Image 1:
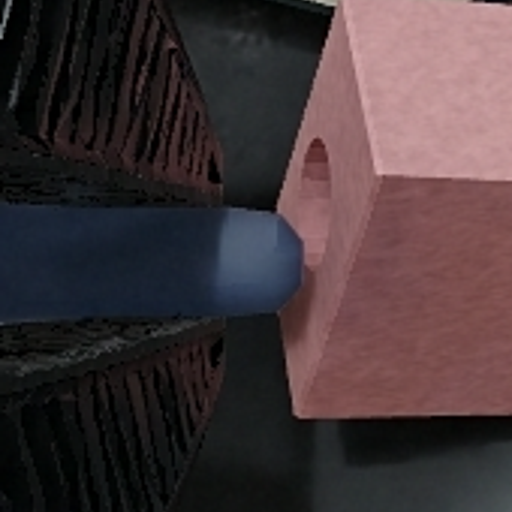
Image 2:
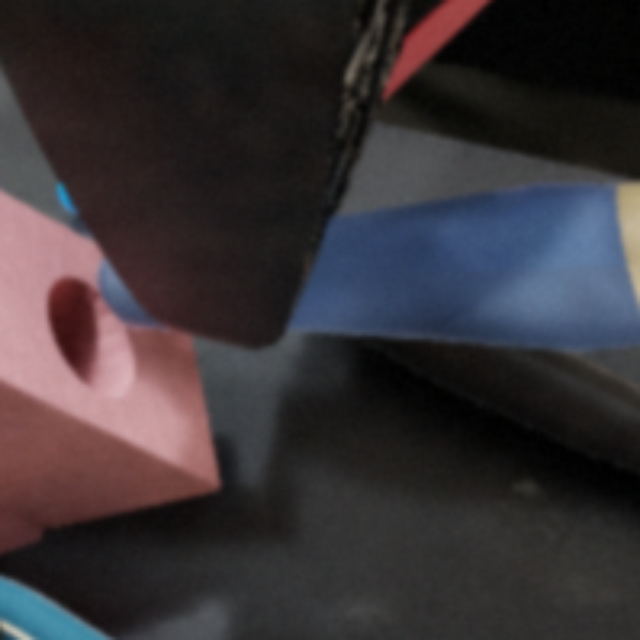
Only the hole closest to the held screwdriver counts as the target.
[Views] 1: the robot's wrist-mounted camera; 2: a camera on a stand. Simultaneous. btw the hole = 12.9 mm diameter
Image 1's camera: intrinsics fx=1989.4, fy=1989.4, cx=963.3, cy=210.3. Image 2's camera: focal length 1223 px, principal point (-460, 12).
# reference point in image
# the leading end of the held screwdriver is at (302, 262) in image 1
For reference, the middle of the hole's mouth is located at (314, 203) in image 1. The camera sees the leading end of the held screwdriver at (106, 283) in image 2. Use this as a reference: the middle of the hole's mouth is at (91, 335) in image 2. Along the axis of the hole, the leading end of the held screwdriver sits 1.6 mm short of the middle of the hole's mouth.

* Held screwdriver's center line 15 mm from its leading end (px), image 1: (135, 261)
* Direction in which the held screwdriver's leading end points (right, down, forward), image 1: [0.98, 0.01, 0.22]
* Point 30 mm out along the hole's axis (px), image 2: (373, 236)
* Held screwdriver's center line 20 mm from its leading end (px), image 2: (312, 275)
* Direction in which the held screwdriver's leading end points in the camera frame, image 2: [-0.67, 0.20, 0.71]
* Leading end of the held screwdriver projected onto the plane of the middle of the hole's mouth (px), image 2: (94, 288)
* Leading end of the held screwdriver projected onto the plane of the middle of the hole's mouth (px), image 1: (319, 263)

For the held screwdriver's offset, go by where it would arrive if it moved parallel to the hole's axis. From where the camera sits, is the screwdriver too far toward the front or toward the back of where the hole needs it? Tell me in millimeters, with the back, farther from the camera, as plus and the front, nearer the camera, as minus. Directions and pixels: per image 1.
-2.9 mm

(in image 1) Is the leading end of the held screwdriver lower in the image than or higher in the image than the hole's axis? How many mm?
Lower, 5.8 mm

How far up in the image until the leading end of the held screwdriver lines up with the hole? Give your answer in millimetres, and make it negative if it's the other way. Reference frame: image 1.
5.8

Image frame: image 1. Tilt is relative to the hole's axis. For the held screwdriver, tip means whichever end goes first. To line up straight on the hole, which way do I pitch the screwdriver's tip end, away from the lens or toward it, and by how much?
Away from the lens, 19°

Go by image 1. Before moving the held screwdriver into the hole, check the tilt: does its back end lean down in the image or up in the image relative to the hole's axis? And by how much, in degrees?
Down, 1°
